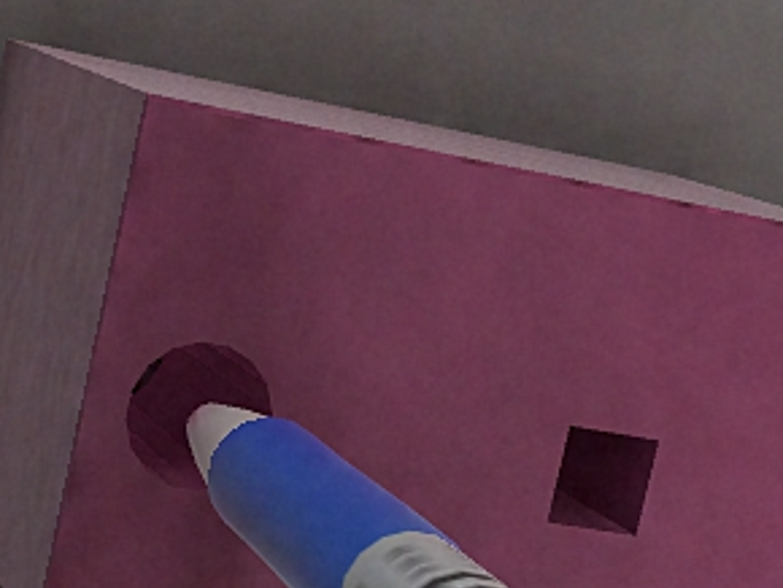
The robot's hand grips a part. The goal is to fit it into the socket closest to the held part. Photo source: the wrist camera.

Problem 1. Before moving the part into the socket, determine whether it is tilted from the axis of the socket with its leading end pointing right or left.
Right

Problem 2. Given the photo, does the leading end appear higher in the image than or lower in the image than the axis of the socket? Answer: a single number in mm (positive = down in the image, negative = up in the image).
0

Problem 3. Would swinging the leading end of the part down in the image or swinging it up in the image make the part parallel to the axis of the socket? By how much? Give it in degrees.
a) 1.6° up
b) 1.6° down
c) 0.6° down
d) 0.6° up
a

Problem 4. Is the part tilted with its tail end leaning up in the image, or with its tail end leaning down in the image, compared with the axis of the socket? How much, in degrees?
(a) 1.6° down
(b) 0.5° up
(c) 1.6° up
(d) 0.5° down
c

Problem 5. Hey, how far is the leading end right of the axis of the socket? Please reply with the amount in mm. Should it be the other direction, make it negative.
0
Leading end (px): (209, 426)
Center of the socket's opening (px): (199, 416)
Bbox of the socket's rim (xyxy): [125, 341, 272, 490]
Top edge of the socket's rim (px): (199, 341)
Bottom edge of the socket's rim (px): (199, 490)
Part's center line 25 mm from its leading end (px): (278, 485)
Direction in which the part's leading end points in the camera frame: [-0.25, -0.18, 0.95]
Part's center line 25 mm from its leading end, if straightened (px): (292, 493)
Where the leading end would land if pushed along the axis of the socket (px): (199, 418)
